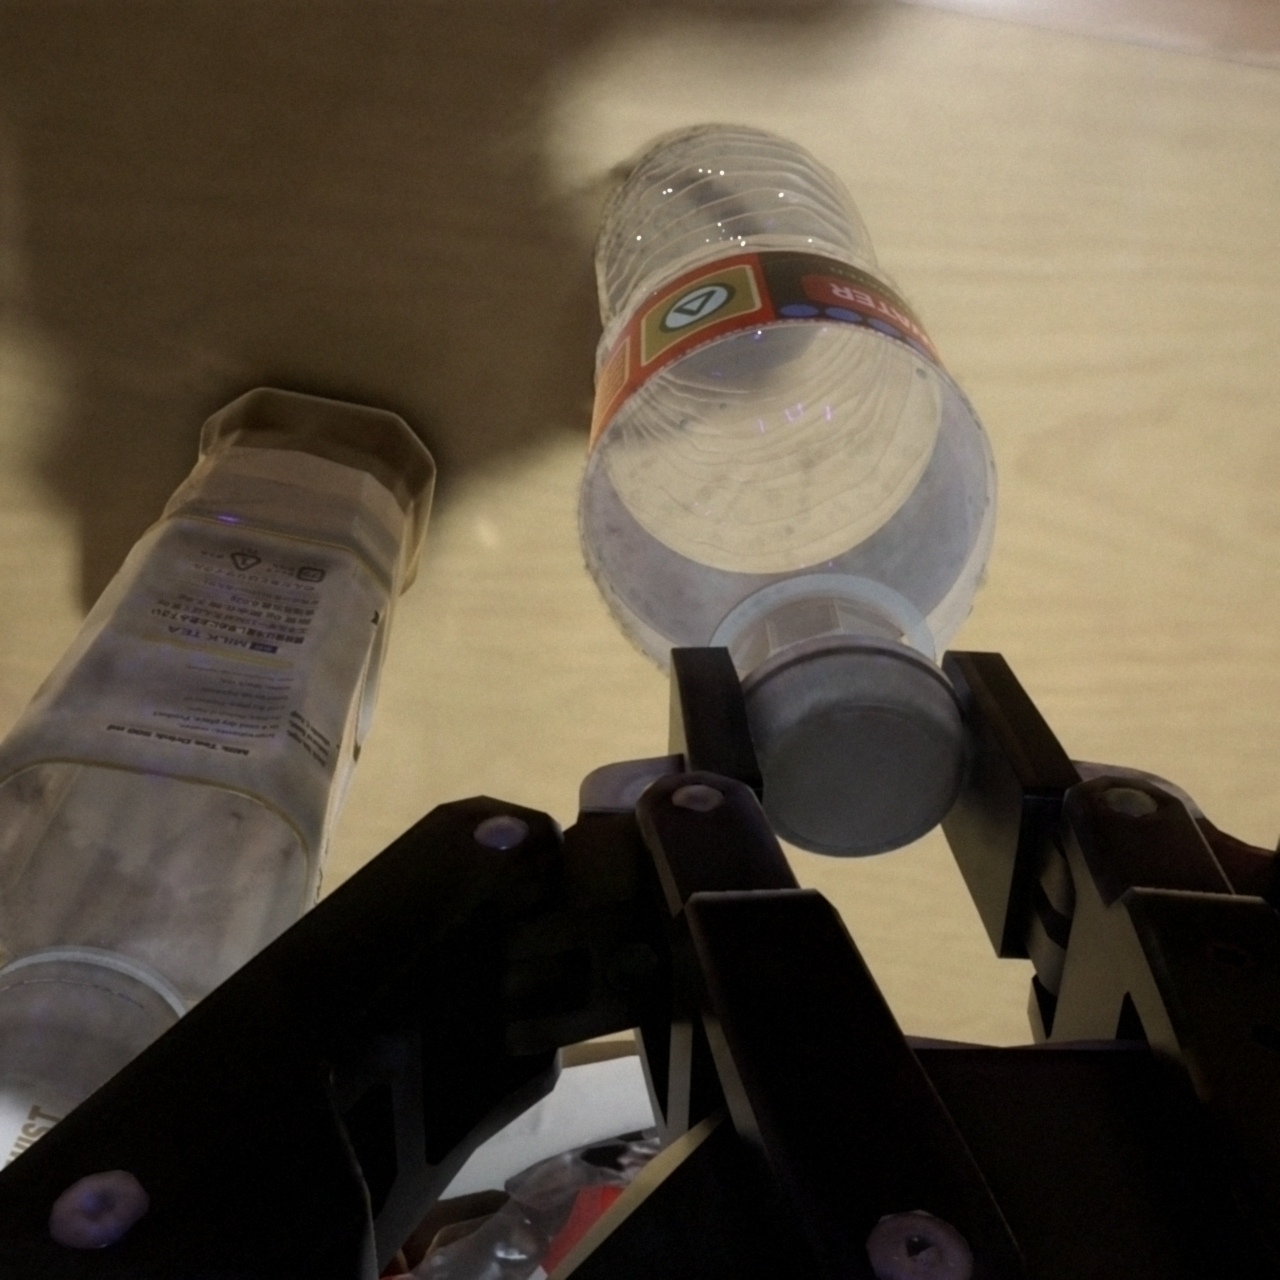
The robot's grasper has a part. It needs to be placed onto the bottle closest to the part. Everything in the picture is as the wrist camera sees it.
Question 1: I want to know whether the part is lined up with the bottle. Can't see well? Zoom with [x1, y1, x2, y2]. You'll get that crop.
[630, 540, 970, 880]
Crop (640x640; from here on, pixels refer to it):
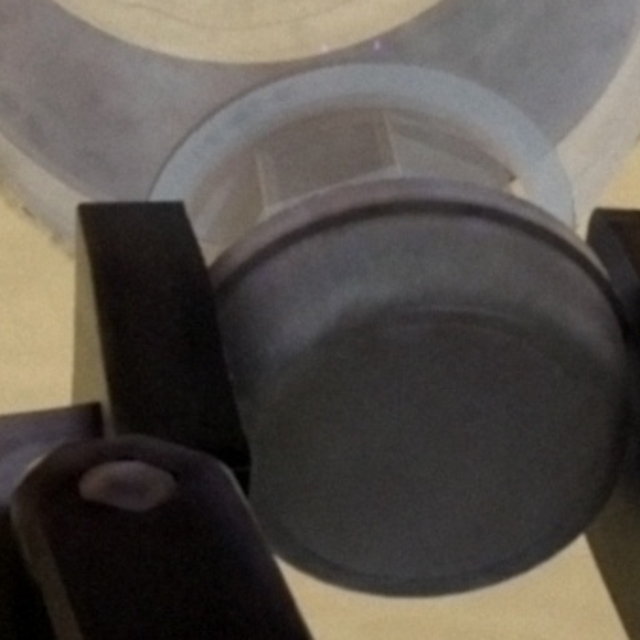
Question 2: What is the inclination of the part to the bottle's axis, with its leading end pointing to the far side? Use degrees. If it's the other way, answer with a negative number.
2
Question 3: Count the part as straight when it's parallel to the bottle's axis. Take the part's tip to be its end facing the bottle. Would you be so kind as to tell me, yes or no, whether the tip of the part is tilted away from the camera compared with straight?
Yes
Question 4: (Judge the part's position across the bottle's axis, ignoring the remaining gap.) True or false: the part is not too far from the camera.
True
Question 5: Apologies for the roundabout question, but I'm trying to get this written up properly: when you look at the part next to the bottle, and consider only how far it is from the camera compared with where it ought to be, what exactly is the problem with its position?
It's too close to the camera
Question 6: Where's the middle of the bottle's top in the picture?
(380, 313)
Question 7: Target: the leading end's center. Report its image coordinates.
(394, 352)
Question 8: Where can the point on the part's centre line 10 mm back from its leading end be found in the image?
(417, 444)
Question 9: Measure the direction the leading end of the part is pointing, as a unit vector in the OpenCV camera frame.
[-0.01, -0.52, 0.85]
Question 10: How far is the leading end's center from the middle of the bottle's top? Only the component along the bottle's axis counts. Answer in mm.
7.5 mm
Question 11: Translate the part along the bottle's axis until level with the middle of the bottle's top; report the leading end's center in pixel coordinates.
(379, 287)
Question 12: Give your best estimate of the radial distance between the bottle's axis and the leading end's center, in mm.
2.2
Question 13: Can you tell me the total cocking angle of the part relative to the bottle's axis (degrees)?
2
